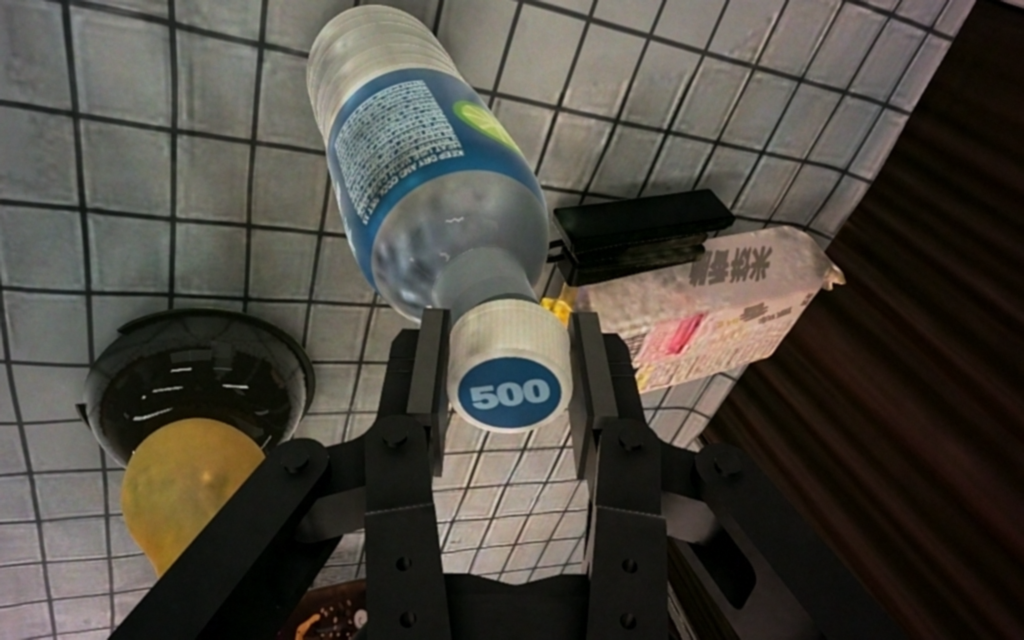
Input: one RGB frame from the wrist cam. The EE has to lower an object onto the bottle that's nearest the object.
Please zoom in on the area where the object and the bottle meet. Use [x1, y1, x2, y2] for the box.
[420, 240, 610, 430]
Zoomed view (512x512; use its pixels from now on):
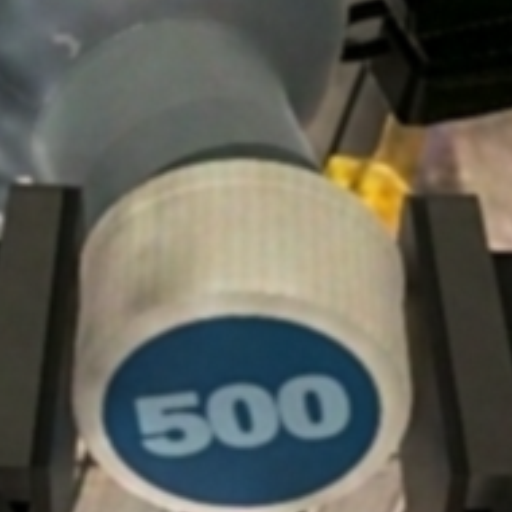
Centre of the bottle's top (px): (218, 244)
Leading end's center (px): (240, 285)
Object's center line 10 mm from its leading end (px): (241, 359)
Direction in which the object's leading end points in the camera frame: [-0.01, -0.65, 0.76]
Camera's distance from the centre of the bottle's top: 17.3 cm
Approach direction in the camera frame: [-0.32, -0.62, 0.71]
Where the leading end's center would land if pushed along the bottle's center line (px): (220, 244)
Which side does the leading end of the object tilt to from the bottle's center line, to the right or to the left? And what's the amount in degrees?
17.1° right
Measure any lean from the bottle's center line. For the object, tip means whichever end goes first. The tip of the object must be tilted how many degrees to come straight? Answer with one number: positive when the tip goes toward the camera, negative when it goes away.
+6.8°
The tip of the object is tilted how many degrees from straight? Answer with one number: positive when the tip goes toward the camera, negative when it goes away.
-6.8°
